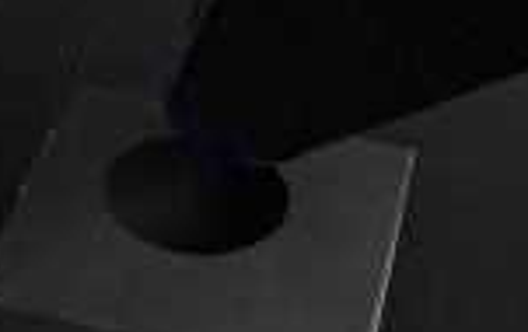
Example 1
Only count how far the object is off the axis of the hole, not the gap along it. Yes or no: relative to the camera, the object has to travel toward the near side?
Yes

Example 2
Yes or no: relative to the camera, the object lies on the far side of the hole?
Yes

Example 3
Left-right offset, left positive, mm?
-3.2 mm

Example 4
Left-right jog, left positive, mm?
3.2 mm

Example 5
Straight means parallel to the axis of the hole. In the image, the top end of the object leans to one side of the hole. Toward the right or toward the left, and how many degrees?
Toward the right, 8°

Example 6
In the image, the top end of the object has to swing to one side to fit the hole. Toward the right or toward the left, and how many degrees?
Toward the left, 8°

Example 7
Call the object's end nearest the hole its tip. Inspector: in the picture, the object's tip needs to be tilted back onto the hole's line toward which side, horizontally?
Right
